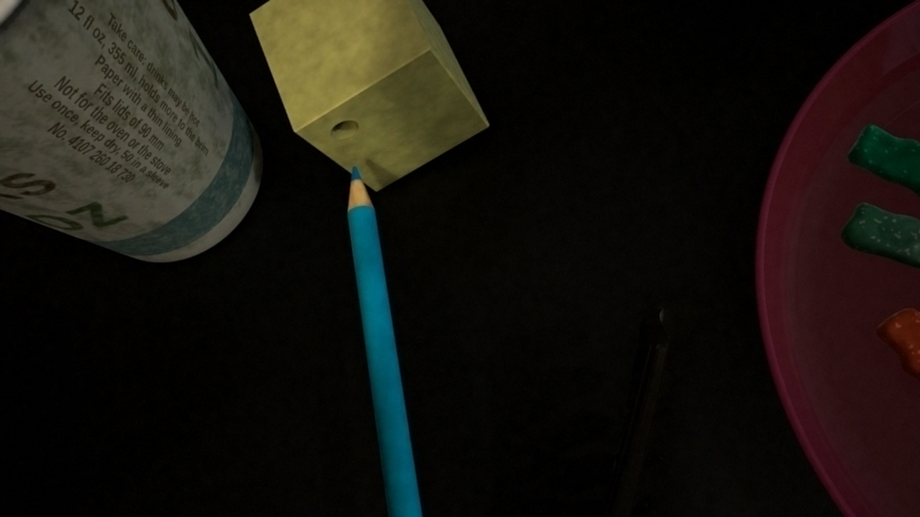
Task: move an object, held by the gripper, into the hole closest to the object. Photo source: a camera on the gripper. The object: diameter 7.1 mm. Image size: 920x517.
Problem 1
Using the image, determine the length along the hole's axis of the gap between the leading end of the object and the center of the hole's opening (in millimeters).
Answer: 7.0 mm
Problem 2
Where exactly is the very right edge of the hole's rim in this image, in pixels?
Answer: (358, 124)
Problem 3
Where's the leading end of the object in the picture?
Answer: (354, 166)
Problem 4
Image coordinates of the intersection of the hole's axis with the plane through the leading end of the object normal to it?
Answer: (353, 151)
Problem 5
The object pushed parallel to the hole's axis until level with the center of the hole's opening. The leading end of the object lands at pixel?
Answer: (346, 145)
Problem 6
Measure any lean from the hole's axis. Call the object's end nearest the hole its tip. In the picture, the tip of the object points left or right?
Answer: right
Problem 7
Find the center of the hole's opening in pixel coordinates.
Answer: (344, 129)
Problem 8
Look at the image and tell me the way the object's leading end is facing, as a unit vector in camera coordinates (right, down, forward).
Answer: [-0.18, -0.88, 0.45]
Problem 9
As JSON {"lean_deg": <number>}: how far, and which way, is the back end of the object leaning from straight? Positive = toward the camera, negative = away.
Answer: {"lean_deg": 5}
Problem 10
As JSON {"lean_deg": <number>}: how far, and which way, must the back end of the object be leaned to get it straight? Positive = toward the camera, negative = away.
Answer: {"lean_deg": -5}
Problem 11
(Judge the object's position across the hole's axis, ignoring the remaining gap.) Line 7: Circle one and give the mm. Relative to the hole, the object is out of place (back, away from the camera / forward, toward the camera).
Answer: Back, away from the camera, 7.4 mm
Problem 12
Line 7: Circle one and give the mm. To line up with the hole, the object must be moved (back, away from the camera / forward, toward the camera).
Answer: Forward, toward the camera, 7.4 mm
